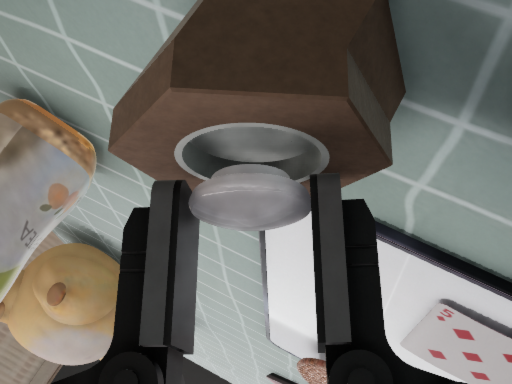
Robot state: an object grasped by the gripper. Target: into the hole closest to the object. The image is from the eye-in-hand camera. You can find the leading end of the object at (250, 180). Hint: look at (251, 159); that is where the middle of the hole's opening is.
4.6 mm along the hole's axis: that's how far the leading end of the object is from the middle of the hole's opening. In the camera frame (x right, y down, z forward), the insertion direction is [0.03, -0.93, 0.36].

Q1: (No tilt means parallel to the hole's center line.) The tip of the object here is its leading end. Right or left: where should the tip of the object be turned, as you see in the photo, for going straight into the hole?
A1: right

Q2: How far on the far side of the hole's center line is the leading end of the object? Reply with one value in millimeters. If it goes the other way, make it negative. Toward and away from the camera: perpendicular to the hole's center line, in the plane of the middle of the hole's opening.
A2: 2.0

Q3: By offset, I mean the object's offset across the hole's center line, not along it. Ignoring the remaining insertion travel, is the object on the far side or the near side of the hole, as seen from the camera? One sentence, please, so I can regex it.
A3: It is on the far side.
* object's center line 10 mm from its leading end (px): (250, 219)
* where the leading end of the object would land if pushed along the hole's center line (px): (251, 162)
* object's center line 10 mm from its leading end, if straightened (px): (249, 219)
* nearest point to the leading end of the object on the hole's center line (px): (251, 177)
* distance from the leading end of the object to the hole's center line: 2.0 mm
